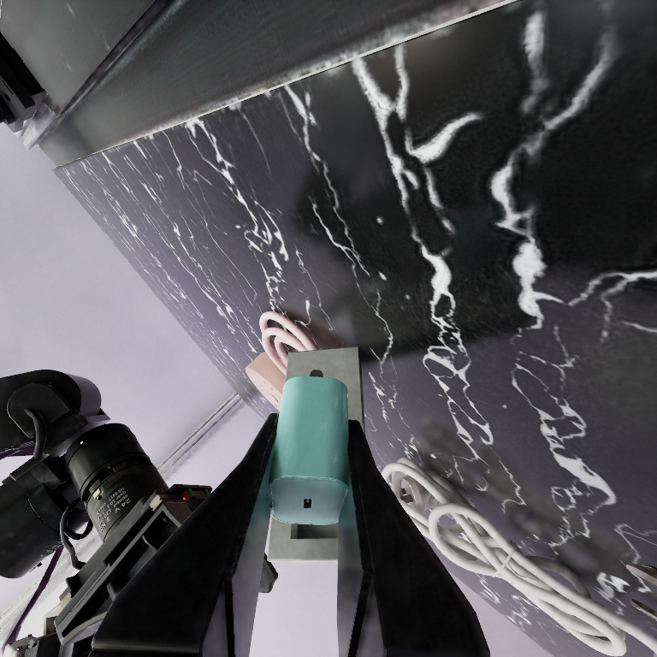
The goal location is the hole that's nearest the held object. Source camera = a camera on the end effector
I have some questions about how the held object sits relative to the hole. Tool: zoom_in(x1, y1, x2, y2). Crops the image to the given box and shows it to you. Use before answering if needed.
zoom_in(170, 400, 400, 630)
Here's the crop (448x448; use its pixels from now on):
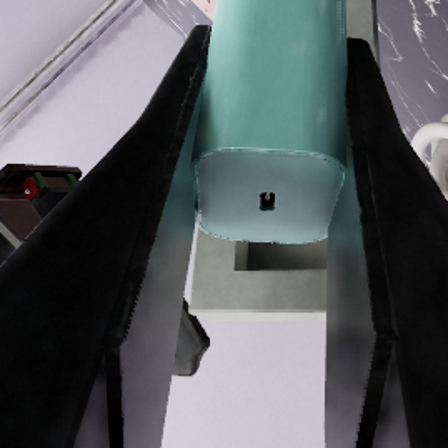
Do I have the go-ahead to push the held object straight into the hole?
No. Tilt the held object's rear end 13 degrees left and 8 degrees down in the image, pivoting on its leading end. Then push it straight in.
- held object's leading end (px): [270, 142]
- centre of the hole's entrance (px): [292, 176]
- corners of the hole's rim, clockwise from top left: [245, 97], [343, 93], [348, 269], [233, 270]
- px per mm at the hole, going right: 3.7
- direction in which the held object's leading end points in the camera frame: [-0.08, 0.74, 0.67]
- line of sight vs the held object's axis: 25 degrees
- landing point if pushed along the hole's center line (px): [292, 176]
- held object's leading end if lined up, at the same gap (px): [270, 143]
